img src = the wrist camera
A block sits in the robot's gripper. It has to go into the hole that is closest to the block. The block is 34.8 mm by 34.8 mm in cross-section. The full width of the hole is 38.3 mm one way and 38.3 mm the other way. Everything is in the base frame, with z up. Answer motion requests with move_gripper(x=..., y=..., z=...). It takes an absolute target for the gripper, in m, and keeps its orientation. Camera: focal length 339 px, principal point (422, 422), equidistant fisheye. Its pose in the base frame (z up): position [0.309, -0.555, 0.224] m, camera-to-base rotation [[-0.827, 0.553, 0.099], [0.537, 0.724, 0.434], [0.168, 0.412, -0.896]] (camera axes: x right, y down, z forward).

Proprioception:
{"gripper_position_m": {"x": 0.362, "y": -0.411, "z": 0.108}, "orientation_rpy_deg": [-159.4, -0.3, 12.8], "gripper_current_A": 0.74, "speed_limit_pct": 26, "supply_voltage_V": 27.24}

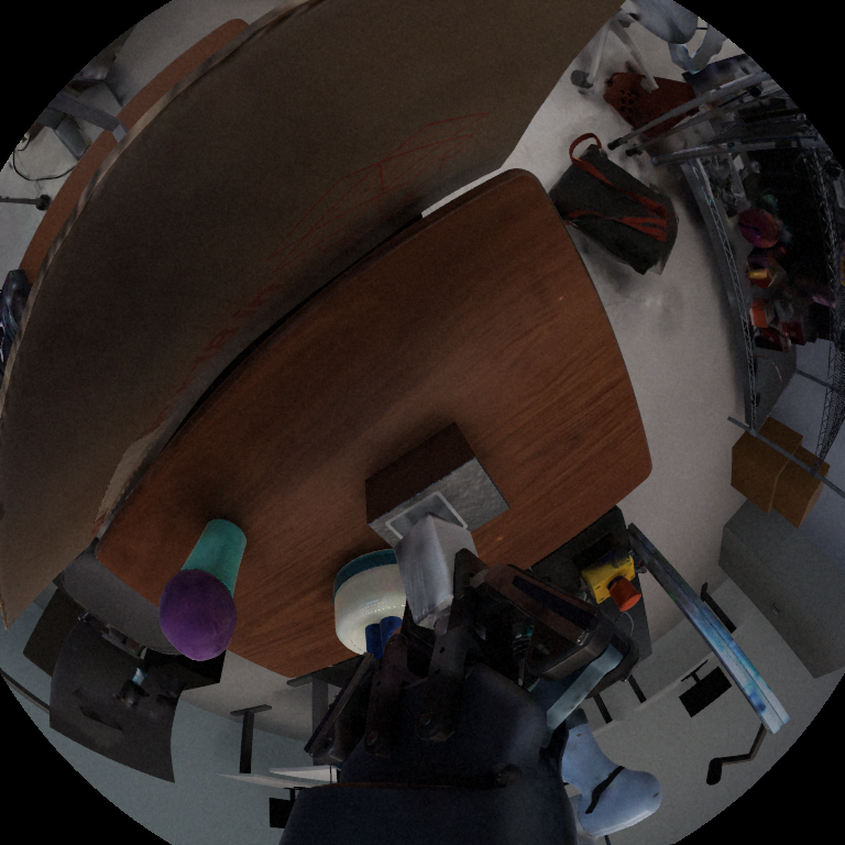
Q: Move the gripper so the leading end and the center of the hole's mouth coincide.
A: move_gripper(x=0.366, y=-0.400, z=0.082)
